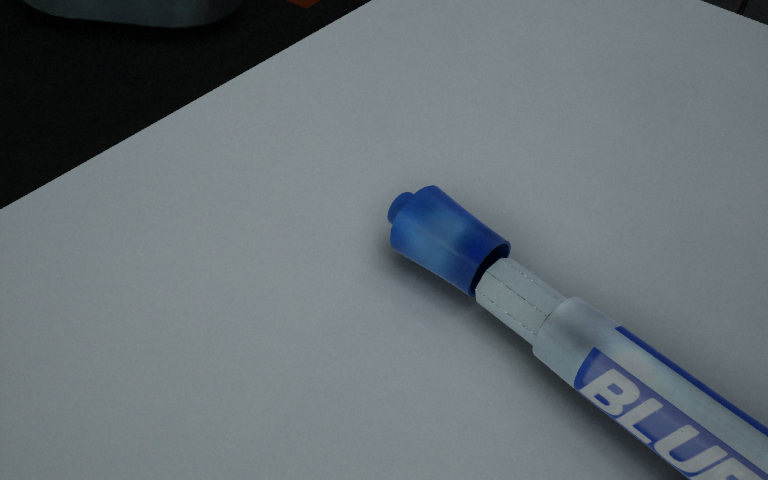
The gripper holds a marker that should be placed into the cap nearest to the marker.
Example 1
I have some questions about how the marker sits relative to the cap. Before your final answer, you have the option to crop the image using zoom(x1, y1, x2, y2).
zoom(450, 160, 690, 400)
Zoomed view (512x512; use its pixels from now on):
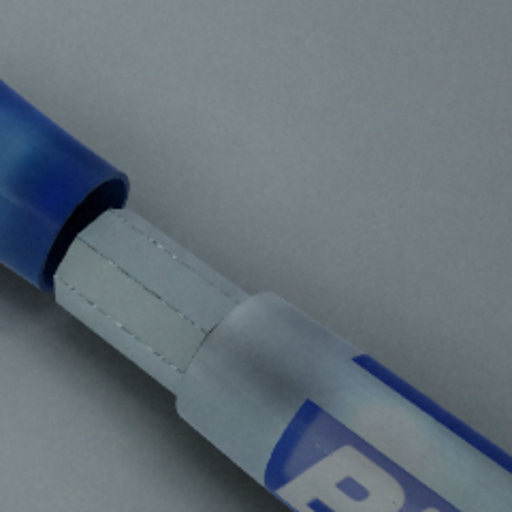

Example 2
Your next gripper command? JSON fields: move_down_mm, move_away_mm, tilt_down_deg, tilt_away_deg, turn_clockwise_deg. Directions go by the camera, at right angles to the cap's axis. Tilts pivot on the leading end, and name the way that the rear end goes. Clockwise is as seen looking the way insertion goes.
{"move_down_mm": -1.5, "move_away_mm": -0.4, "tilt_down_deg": -2, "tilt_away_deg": 6, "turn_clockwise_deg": 0}

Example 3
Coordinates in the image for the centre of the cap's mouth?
(84, 233)

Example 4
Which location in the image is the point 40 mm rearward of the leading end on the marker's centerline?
(395, 481)

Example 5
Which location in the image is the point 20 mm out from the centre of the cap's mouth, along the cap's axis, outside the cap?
(234, 336)

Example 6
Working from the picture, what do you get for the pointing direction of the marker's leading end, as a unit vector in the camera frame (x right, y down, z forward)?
[-0.66, -0.52, 0.53]

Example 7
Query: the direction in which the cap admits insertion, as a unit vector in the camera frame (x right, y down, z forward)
[-0.73, -0.52, 0.45]

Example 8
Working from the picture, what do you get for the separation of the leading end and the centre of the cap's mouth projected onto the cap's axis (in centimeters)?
0.21 cm

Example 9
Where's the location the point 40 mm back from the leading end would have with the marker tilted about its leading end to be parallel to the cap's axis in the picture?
(409, 475)

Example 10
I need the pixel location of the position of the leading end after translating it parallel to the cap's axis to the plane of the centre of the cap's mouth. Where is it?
(77, 244)

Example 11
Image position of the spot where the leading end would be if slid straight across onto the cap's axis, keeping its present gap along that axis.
(100, 243)

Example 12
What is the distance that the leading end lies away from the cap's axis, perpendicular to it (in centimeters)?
0.15 cm
